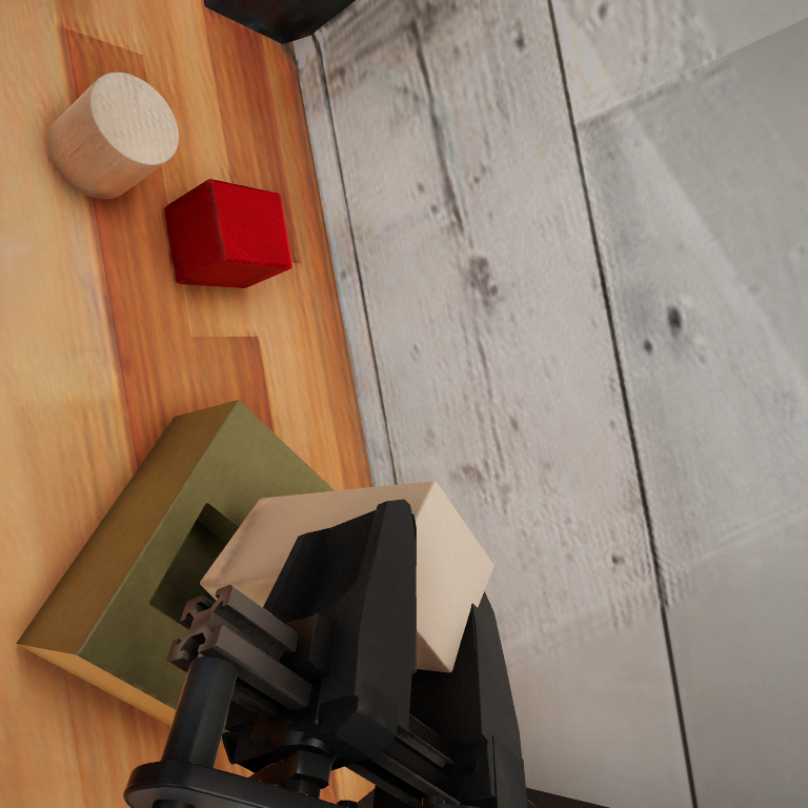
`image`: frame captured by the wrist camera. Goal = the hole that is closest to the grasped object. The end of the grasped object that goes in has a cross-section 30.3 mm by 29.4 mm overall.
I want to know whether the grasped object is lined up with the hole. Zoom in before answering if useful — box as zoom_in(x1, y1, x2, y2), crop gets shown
zoom_in(0, 338, 470, 808)
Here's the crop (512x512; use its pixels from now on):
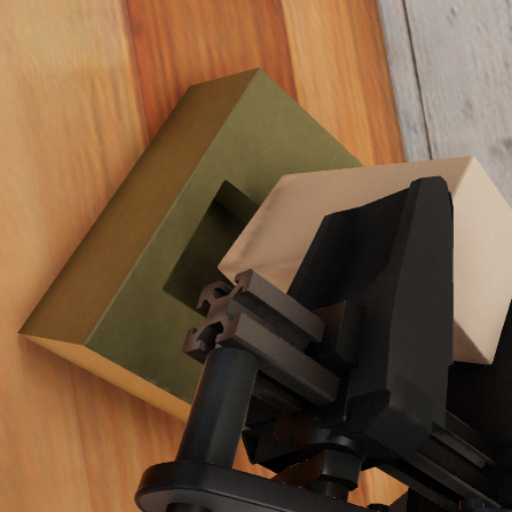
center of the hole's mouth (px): (239, 263)
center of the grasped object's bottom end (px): (286, 256)
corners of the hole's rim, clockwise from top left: (225, 178), (305, 242), (253, 348), (159, 288)
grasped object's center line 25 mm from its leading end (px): (352, 256)
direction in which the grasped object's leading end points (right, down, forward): [-0.76, 0.16, 0.63]
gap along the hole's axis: 14.1 mm
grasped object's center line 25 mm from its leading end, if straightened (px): (352, 257)
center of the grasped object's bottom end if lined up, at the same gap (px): (271, 264)
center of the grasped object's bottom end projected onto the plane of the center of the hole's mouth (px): (253, 256)
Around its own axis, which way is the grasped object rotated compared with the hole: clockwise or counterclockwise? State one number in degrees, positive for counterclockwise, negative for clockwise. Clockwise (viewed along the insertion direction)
-8.9
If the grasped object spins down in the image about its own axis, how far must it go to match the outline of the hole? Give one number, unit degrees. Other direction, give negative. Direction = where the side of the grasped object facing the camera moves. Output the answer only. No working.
+8.9
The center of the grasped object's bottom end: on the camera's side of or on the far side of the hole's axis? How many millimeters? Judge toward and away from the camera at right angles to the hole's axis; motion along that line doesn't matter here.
far side, 4.3 mm
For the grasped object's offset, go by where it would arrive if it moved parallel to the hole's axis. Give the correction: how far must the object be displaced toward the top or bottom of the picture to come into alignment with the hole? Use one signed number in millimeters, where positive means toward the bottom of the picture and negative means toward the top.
+1.8 mm
